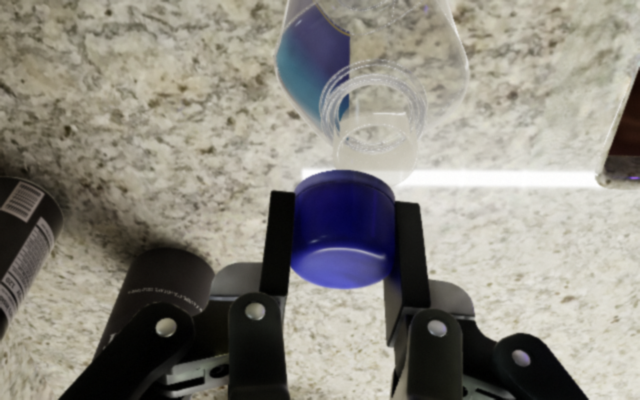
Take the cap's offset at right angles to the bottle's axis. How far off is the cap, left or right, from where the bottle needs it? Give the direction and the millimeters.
10 mm left

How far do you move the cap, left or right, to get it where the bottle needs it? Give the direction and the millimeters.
10 mm right

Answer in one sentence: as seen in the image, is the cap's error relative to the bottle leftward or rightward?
Its error is leftward.

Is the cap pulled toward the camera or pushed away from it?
pushed

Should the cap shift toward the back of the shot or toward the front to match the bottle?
Toward the front

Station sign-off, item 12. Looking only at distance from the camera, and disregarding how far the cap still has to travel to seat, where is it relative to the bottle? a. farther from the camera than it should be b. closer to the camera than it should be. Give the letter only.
a

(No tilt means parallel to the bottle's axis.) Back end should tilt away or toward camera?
toward

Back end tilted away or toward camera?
away

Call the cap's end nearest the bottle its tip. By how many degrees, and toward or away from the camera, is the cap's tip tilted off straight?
15 degrees, toward the camera.
